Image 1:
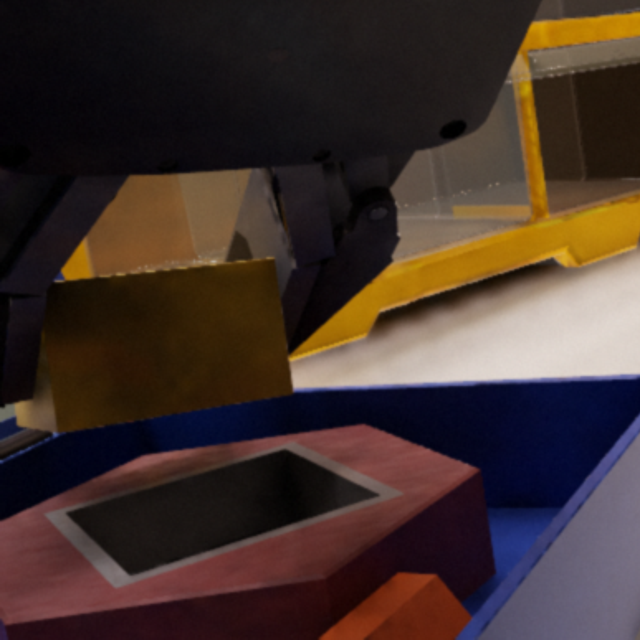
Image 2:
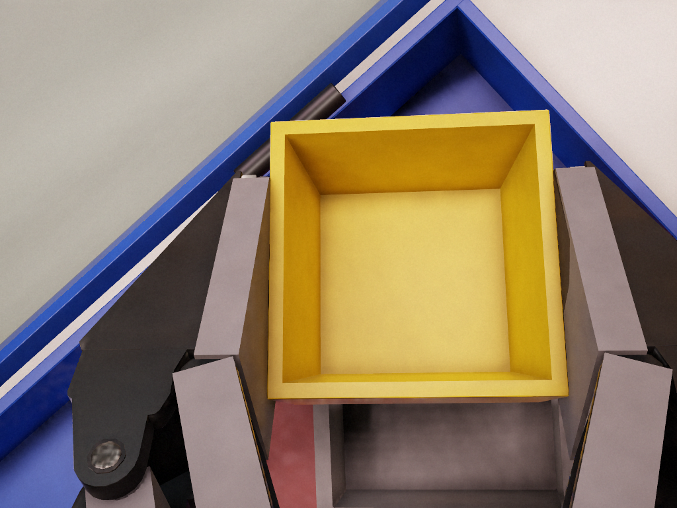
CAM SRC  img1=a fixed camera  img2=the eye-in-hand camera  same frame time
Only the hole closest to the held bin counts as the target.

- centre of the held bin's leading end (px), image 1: (151, 411)
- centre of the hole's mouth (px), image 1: (217, 504)
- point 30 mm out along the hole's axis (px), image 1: (190, 358)
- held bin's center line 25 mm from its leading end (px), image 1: (134, 292)
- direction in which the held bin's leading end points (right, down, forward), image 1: [0.13, 0.99, 0.02]
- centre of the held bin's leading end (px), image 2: (411, 282)
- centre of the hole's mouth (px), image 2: (439, 391)
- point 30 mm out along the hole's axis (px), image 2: (430, 410)
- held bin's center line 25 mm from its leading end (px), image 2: (411, 254)
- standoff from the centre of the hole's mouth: 16.4 mm
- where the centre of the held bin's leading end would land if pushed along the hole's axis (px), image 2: (418, 285)
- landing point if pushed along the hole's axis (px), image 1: (166, 485)
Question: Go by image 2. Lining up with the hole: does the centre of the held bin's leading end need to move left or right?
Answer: right
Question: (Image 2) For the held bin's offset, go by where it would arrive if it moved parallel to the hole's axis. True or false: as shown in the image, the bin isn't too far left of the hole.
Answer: False
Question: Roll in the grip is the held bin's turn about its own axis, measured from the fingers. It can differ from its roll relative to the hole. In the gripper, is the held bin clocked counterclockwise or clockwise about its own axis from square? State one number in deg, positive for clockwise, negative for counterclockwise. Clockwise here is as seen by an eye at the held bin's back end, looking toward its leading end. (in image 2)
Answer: 0
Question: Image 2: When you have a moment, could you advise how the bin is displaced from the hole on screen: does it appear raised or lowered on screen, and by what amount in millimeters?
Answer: Raised, 22.6 mm
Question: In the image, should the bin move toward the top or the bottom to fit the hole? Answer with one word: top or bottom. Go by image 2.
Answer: bottom
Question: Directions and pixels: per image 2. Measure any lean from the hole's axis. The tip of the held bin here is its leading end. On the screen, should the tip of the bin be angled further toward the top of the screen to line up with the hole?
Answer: Yes
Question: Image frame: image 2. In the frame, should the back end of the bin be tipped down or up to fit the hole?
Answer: down
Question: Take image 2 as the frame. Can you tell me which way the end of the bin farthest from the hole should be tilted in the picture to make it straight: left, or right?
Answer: Left
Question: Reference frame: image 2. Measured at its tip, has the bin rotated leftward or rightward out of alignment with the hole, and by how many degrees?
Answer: Leftward, 5°
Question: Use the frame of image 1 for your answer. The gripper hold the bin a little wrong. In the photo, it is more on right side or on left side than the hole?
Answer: Left side
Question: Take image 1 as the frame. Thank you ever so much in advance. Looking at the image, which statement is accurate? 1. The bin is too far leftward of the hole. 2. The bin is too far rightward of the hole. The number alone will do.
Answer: 1
